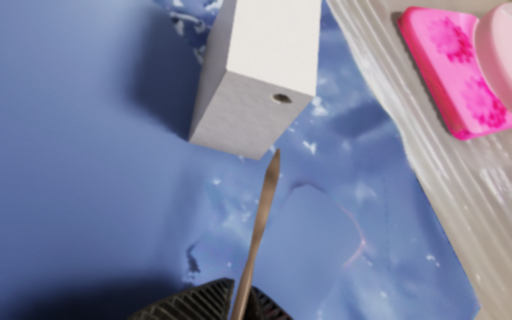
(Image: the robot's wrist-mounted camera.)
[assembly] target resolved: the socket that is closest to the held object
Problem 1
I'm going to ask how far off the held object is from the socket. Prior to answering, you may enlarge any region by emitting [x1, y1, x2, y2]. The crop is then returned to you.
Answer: [190, 50, 370, 230]
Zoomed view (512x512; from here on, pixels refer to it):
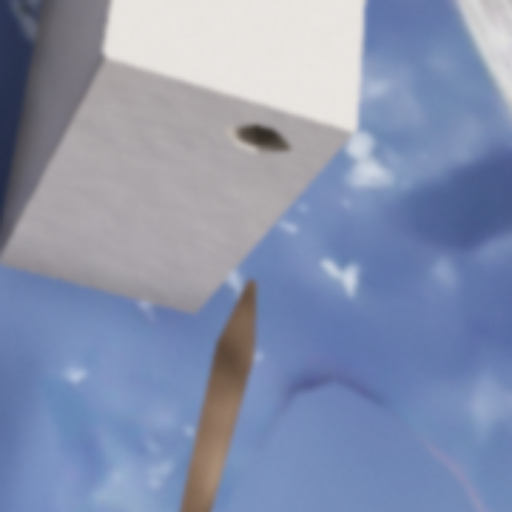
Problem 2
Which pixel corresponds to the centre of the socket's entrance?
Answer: [257, 139]
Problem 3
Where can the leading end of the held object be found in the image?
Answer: [252, 281]
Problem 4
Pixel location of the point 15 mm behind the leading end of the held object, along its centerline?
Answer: [227, 383]
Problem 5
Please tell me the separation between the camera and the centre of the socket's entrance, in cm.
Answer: 18.1 cm
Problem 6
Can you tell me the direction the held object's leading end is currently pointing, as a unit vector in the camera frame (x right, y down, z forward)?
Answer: [0.23, -0.86, 0.46]
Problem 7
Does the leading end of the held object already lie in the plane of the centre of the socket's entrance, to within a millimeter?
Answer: No
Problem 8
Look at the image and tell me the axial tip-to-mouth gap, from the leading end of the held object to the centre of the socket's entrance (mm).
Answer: 13.1
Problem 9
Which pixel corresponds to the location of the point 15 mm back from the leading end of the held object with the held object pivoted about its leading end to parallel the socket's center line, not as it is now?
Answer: [242, 387]
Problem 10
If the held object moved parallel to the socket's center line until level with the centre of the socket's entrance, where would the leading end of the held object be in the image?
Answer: [260, 195]
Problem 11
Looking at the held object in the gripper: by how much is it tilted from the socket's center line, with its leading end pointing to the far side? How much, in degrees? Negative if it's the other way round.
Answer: 1
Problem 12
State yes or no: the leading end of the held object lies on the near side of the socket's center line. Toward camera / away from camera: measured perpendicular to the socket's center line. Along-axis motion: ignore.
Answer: No
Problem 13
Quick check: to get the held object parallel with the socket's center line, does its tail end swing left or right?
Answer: Right
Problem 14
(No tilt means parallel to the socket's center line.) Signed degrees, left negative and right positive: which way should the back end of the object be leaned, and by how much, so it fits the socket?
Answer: +7°
